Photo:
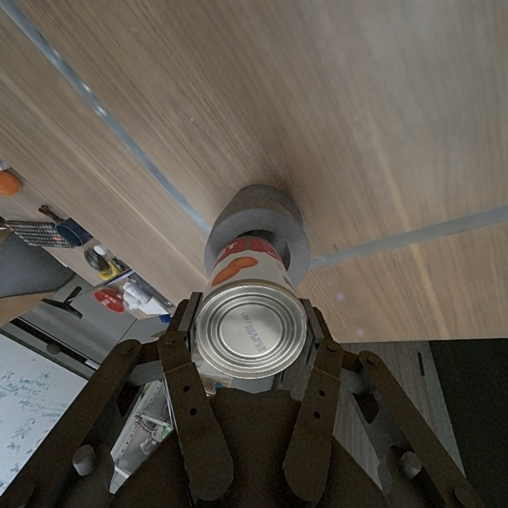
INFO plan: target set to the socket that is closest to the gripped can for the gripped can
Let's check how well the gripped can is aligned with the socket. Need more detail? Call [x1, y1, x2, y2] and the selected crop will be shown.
[150, 140, 390, 380]
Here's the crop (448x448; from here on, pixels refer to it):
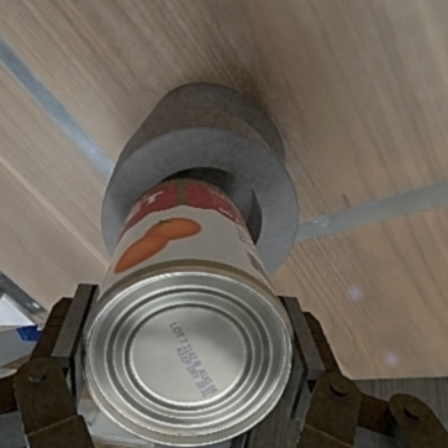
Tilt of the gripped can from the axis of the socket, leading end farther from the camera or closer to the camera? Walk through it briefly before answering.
If it were straight, the gripped can would be seen about 29° from end-on
It's seen about 23° from end-on
Its rear end leans 29 - 23 = 6° closer to the camera, so its leading end points farther from the camera
=> farther
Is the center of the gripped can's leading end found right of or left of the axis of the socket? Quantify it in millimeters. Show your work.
Leading end at (184, 238), socket at (201, 226)
Gap along the axis ≈ 5.0 mm
Pushed straight in, it lands at (184, 233)
Its miss has a component of 17.5 px left
Scale that way ≈ 1.82 px/mm
Offset = 17.5 / 1.82 = 9.6 mm
=> 9.6 mm left
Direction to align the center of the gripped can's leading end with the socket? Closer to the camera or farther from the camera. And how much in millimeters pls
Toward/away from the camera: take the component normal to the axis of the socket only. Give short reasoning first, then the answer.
Leading end at (184, 238), socket at (201, 226)
Gap along the axis ≈ 5.0 mm
Pushed straight in, it lands at (184, 233)
Its miss has a component of 5.9 px farther from the camera
Scale that way ≈ 1.61 px/mm
Offset = 5.9 / 1.61 = 3.7 mm
=> 3.7 mm closer
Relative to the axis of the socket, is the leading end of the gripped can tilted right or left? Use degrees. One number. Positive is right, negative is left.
0
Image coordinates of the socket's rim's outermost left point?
(139, 232)
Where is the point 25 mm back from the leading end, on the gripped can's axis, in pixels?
(185, 258)
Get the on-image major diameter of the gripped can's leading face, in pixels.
122
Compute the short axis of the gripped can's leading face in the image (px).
114
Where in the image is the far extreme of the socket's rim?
(205, 277)
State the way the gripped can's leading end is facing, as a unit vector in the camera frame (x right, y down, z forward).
[-0.03, -0.33, 0.94]
